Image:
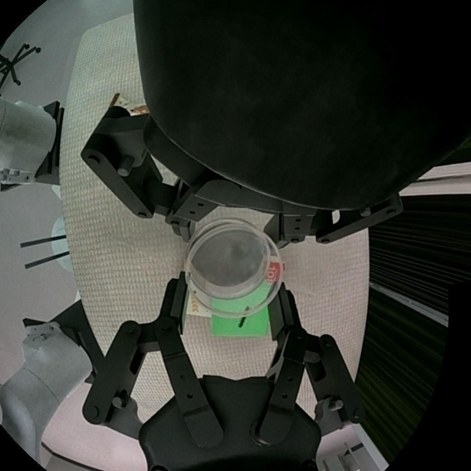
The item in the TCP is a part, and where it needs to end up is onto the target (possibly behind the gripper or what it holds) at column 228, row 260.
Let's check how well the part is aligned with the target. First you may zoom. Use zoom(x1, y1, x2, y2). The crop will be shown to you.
zoom(180, 180, 330, 330)
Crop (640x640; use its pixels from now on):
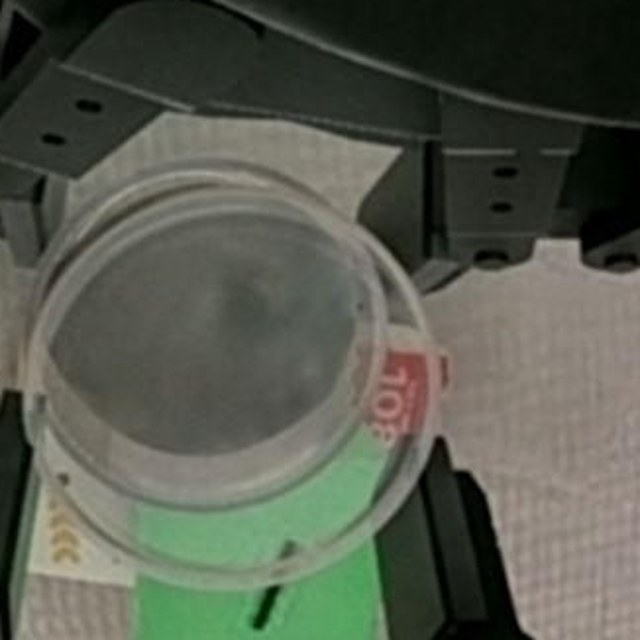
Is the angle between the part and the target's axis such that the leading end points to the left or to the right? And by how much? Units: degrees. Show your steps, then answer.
Leading end at (233, 393)
10 mm back along its center line: (241, 416)
If it were straight, that would be at (240, 413)
The difference has a component of 1.2 px to the right
At about 7.08 px/mm, that's 1.2 / 7.08 = 0.2 mm
Its tail end leans asin(0.2 / 10) = 1° that way, so its leading end points to the left
So: 1° left
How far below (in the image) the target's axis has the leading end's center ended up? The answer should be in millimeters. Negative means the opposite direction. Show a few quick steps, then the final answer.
Leading end at (233, 393), target at (207, 344)
Gap along the axis ≈ 7.4 mm
Pushed straight on, it lands at (229, 380)
Its miss has a component of 36.0 px toward the bottom of the picture
Scale that way ≈ 6.09 px/mm
Offset = 36.0 / 6.09 = 5.9 mm
So: 5.9
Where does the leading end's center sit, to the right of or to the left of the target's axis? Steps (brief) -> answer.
Leading end at (233, 393), target at (207, 344)
Gap along the axis ≈ 7.4 mm
Pushed straight on, it lands at (229, 380)
Its miss has a component of 21.1 px to the right
Scale that way ≈ 6.29 px/mm
Offset = 21.1 / 6.29 = 3.4 mm
So: Right
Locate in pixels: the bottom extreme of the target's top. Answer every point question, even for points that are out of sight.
(209, 517)
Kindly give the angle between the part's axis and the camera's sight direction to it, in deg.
20
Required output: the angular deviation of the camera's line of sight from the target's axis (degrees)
14
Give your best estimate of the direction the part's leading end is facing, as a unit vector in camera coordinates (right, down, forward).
[-0.12, -0.15, 0.98]
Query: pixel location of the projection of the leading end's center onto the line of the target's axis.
(211, 356)
